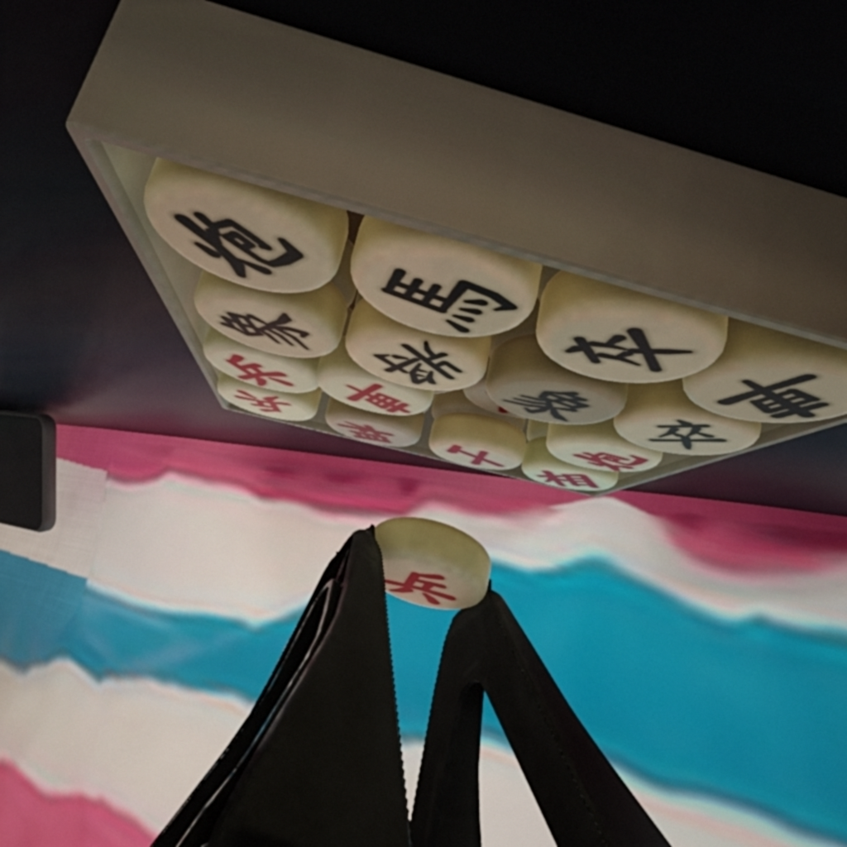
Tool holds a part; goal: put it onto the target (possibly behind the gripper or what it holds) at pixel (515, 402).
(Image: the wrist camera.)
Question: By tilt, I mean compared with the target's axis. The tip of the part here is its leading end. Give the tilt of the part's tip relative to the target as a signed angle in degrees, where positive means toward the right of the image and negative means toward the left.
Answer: +3°
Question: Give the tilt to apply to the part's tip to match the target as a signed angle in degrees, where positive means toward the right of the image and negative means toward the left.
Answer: -3°
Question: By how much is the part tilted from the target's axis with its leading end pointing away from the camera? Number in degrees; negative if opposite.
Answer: 20
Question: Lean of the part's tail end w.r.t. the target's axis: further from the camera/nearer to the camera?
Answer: Nearer
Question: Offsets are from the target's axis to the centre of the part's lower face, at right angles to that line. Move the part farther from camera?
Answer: Yes
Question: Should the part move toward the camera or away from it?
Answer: away
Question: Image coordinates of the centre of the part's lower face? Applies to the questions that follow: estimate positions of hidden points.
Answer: x=431, y=545
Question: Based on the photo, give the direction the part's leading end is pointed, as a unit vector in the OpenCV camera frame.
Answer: [0.25, -0.77, 0.59]
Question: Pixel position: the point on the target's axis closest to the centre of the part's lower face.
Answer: x=488, y=560
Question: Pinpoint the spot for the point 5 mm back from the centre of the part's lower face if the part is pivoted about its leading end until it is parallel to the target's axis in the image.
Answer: x=427, y=569
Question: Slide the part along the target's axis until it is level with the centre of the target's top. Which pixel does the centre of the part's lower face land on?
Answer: x=463, y=382
